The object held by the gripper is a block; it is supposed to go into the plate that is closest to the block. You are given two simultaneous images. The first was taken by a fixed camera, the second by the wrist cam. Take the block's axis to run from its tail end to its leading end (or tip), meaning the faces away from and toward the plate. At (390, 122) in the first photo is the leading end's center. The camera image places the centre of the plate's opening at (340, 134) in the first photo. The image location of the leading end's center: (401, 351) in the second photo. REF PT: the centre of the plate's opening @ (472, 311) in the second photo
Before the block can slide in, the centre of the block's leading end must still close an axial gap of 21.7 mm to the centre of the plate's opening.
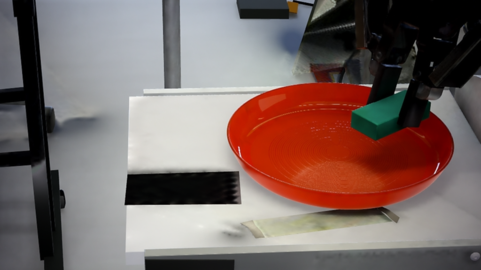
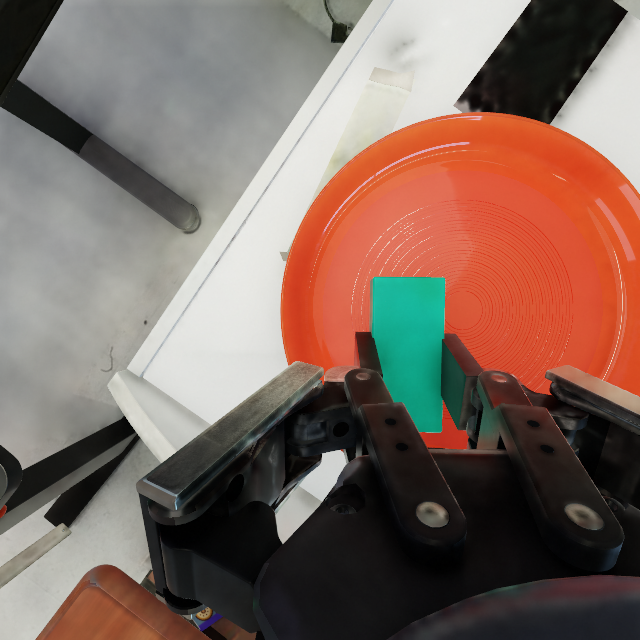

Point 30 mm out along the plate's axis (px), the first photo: (342, 102)
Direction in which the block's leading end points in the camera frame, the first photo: [-0.01, 0.87, 0.50]
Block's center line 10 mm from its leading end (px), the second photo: (406, 353)
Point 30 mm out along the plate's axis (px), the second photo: (498, 311)
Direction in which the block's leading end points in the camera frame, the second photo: [0.03, -0.02, 1.00]
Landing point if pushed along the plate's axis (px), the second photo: (393, 346)
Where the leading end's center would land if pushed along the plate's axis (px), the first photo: (387, 146)
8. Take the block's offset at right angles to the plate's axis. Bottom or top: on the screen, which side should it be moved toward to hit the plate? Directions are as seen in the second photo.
top
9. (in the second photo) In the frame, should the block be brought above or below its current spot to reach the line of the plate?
Above
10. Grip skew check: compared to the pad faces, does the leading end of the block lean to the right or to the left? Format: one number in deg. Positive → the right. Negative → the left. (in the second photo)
0
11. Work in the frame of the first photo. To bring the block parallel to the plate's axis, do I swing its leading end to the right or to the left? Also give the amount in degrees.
0 degrees
